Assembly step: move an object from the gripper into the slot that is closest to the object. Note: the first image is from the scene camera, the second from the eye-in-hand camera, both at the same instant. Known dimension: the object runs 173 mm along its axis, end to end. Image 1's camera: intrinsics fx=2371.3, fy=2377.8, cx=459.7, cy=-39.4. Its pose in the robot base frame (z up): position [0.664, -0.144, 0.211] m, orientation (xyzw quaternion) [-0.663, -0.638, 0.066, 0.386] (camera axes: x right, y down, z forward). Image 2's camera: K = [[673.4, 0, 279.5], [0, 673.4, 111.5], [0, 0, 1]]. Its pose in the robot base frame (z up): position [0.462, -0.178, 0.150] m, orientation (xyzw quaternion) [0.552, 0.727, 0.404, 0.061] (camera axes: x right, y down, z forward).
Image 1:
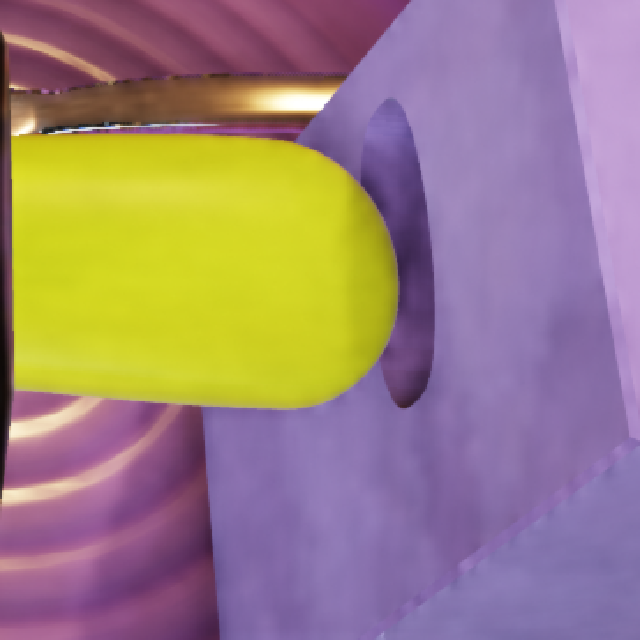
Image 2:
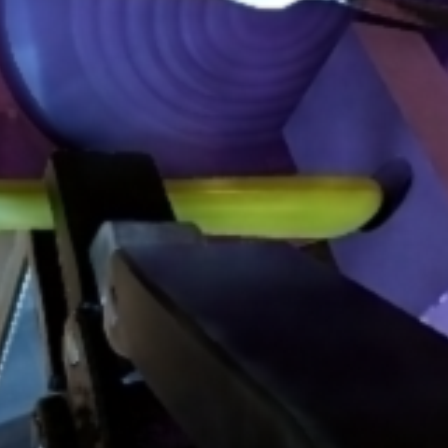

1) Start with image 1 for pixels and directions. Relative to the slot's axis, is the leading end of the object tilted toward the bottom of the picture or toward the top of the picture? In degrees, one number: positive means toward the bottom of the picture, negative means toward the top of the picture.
-1
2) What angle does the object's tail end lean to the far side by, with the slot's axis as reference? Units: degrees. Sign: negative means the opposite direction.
1
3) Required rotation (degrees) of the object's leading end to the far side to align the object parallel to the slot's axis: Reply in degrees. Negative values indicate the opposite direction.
1
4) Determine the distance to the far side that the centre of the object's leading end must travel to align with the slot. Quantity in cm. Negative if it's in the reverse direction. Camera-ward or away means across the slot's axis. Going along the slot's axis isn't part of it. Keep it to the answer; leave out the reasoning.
0.3
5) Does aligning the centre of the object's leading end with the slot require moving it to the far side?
yes
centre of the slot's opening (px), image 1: (396, 249)
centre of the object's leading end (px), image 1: (394, 275)
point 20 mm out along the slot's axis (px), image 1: (173, 234)
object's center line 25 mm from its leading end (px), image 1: (105, 261)
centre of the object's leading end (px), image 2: (374, 207)
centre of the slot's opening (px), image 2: (381, 194)
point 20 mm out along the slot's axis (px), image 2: (320, 194)
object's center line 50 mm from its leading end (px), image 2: (203, 205)
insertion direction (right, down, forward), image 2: [0.85, 0.07, 0.52]
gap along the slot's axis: 0.1 cm
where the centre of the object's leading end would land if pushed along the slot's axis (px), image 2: (378, 207)
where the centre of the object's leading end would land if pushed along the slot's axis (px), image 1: (409, 276)
